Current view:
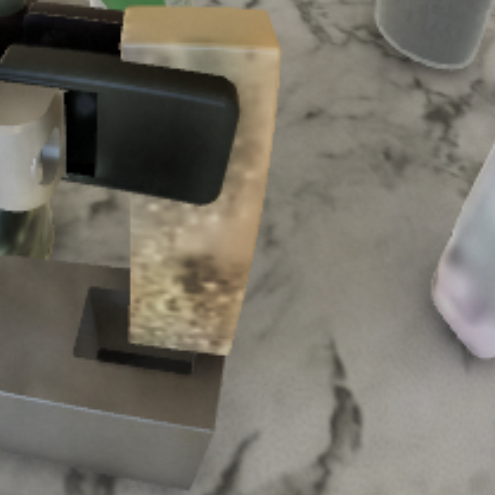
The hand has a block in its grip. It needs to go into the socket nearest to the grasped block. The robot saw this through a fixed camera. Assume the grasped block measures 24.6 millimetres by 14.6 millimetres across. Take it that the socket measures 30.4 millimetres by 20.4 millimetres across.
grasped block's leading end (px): [181, 325]
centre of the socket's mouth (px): [138, 328]
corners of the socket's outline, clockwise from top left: [88, 286], [202, 300], [192, 375], [71, 356]
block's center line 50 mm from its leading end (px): [198, 155]
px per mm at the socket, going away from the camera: 3.6
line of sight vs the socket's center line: 28 degrees
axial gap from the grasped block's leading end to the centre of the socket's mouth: 4 mm
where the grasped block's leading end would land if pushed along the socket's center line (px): [180, 332]
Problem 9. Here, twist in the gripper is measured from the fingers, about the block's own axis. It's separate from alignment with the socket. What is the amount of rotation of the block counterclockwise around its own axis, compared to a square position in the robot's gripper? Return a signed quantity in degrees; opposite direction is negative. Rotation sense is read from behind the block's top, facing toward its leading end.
2
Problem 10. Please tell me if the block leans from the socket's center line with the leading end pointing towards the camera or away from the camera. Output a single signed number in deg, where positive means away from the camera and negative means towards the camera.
-9
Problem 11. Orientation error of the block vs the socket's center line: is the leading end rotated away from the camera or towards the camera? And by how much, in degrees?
towards, 9 degrees
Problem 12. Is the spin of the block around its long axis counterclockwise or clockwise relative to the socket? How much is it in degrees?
counterclockwise, 2 degrees
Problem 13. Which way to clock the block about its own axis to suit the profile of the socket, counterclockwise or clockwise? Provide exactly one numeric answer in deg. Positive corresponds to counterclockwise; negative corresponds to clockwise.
-2
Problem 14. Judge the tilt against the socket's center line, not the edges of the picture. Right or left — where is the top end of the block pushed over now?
It is pushed over to the right.
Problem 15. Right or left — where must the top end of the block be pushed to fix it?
It must be pushed to the left.
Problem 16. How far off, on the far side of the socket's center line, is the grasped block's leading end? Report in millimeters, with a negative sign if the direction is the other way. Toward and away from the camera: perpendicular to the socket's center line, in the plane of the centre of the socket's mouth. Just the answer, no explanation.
-1
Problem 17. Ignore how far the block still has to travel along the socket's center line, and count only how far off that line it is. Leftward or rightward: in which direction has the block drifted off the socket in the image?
Rightward
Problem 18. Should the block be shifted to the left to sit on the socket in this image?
Yes
